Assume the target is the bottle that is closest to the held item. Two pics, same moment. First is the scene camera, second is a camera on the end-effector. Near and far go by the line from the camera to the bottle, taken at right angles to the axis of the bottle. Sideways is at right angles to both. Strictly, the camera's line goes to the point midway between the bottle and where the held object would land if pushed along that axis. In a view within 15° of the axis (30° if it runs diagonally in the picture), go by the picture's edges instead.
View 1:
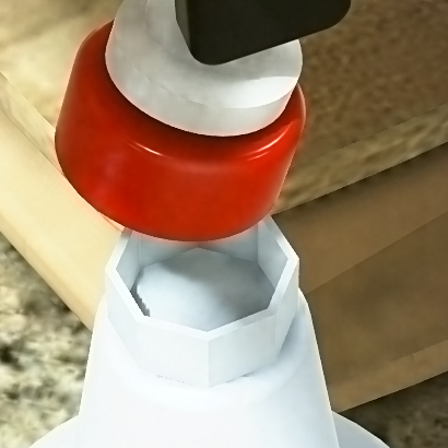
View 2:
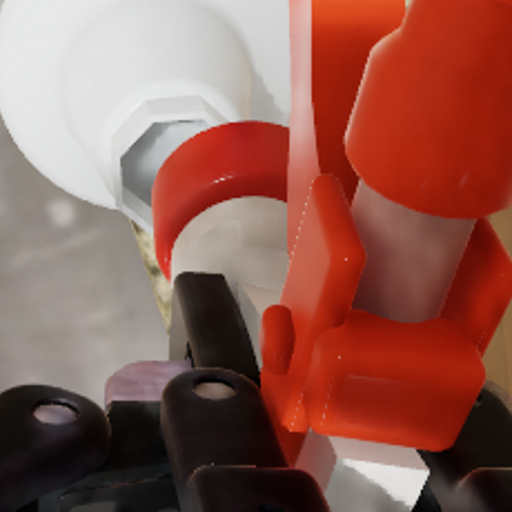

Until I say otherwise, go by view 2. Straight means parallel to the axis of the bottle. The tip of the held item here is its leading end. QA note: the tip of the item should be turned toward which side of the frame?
Left
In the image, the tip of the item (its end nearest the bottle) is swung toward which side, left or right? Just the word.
right
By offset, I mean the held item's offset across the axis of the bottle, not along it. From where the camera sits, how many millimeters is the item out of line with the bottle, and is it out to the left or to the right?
9.6 mm, to the right
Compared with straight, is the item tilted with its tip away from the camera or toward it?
It's tilted with its tip toward the camera.
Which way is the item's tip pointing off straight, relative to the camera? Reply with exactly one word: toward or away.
toward
